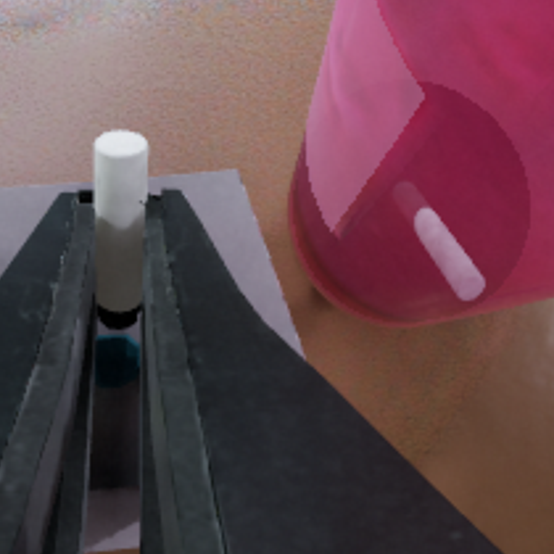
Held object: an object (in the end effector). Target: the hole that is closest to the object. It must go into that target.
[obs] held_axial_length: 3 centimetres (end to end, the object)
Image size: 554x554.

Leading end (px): [117, 324]
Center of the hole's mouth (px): [113, 360]
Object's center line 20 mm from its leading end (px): [119, 211]
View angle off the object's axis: 47°
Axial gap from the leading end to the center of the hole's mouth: 7.0 mm
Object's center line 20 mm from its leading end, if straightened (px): [120, 234]
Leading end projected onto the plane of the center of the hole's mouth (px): [116, 350]

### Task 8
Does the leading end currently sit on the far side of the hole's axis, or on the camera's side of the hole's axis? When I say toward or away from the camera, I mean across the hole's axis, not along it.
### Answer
Far side

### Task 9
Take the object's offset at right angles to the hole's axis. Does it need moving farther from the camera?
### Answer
No.

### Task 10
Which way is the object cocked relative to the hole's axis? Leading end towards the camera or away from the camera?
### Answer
Towards
